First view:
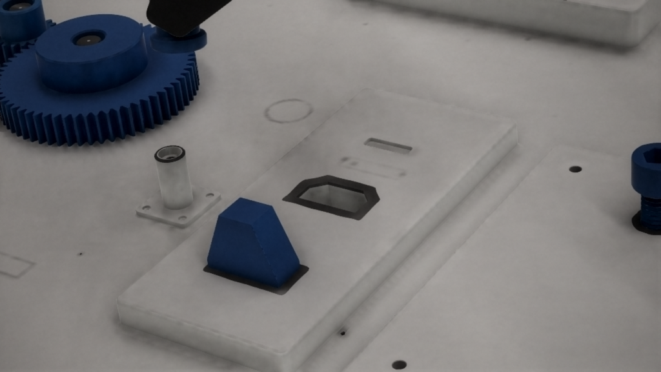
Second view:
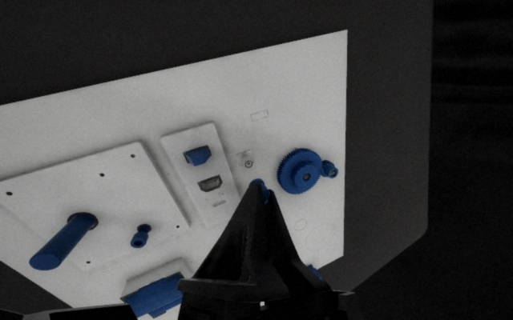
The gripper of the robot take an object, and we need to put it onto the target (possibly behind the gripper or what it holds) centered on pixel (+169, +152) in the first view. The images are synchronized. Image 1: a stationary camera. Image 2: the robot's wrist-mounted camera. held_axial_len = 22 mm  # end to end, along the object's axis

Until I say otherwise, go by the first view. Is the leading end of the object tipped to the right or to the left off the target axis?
Left
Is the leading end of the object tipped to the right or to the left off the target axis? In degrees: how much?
Left, 5.5°
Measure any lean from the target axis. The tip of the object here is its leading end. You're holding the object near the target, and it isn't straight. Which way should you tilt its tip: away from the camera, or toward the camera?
away
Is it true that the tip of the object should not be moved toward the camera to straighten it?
Yes
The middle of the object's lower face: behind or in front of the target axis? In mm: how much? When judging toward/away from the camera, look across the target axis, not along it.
Behind, 2.9 mm
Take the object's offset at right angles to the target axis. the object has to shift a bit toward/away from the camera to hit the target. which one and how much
toward, 2.9 mm
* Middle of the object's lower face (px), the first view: (179, 46)
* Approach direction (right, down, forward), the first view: [0.10, 0.85, 0.52]
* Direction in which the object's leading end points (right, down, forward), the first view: [0.03, 0.93, 0.36]
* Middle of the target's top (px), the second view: (249, 164)
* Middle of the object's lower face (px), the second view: (255, 184)
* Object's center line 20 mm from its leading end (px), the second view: (265, 200)
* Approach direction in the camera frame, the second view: [-0.30, -0.36, 0.88]
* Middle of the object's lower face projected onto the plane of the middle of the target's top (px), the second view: (247, 171)
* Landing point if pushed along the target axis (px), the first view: (195, 142)
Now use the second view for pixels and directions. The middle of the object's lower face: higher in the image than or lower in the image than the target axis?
Lower
